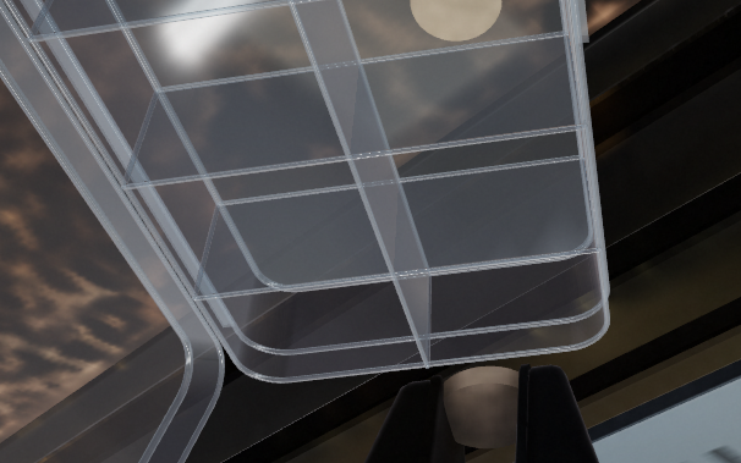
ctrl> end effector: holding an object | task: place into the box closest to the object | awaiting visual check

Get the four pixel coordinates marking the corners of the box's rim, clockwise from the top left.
(352, 160), (581, 129), (596, 248), (395, 273)
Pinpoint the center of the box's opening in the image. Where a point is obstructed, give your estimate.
(481, 206)
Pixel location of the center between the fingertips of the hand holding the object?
(491, 400)
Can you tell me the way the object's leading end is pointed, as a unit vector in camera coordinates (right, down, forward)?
[-0.03, -0.66, 0.75]
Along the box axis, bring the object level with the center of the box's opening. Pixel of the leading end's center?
(482, 199)
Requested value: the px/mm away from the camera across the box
4.9
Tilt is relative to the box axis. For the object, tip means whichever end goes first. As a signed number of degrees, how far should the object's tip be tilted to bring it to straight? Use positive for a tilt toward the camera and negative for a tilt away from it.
+7°
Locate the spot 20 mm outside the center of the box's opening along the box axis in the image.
(484, 324)
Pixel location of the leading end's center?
(488, 391)
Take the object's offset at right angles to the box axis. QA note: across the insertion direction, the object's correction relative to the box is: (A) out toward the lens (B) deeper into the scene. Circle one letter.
B
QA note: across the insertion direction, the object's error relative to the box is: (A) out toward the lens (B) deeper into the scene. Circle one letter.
A
